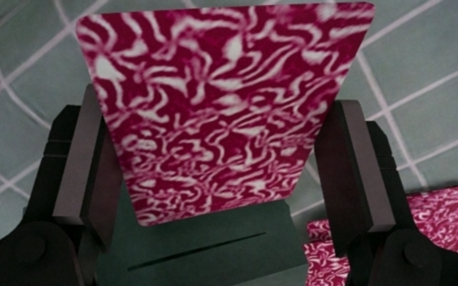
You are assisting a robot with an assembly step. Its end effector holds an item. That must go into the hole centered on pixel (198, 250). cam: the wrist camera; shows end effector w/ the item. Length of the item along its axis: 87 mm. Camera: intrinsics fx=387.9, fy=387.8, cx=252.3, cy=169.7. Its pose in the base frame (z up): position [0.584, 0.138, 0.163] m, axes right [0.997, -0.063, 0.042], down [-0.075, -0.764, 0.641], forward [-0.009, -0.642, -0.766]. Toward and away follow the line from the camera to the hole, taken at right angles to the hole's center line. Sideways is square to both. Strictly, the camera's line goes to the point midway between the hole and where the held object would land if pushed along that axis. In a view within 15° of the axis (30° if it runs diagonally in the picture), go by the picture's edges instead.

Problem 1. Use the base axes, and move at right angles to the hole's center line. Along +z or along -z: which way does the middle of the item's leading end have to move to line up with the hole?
+z
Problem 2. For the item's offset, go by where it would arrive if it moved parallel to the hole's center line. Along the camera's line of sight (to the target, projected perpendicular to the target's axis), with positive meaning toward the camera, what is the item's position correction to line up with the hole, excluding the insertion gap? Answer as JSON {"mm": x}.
{"mm": 1.8}
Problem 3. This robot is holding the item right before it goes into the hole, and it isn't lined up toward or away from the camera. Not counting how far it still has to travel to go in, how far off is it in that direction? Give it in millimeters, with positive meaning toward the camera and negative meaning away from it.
-1.8 mm
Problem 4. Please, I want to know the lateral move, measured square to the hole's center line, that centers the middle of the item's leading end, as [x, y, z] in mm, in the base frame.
[-11.0, -1.4, 5.1]
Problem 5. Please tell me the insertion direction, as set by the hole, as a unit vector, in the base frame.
[0.00, -0.96, -0.26]
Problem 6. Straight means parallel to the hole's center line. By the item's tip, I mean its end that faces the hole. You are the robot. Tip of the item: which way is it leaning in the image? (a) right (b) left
b
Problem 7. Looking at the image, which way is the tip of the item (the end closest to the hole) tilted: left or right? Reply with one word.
left
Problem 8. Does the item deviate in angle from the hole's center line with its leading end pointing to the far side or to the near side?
far side
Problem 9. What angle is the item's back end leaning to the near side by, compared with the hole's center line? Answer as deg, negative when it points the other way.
7
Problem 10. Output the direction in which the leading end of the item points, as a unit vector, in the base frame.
[-0.16, -0.93, -0.33]
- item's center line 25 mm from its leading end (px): (221, 177)
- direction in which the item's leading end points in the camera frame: [-0.12, 0.51, 0.85]
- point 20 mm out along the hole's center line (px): (189, 228)
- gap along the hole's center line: 2.14 cm
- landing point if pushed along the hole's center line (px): (224, 236)
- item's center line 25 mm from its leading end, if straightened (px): (208, 173)
